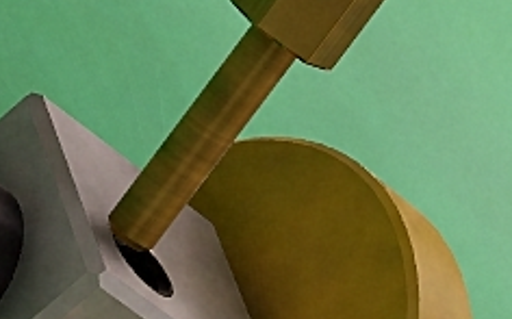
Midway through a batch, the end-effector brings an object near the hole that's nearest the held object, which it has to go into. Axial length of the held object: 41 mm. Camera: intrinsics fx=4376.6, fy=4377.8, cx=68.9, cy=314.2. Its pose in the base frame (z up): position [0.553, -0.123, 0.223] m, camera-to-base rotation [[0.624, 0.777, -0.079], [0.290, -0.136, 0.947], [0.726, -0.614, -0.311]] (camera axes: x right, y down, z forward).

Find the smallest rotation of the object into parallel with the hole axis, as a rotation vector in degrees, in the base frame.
[4, 13, 0]
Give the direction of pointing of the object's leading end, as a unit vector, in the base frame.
[0.22, -0.08, -0.97]
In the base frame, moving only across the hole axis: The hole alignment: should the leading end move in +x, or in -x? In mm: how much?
+x, 2.4 mm
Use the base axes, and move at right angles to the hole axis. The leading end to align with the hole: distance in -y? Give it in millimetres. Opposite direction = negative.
-2.7
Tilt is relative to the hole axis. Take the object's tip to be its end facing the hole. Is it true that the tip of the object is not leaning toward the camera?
No
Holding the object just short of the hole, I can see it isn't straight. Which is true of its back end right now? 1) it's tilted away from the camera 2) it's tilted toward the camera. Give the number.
1
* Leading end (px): (125, 239)
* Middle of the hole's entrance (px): (143, 262)
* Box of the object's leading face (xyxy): [102, 222, 147, 256]
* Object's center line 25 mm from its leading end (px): (291, 17)
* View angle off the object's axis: 79 degrees
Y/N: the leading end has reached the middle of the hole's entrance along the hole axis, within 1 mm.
Yes
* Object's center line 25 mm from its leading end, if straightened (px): (332, 63)
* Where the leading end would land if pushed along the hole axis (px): (117, 245)
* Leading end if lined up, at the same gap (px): (150, 256)
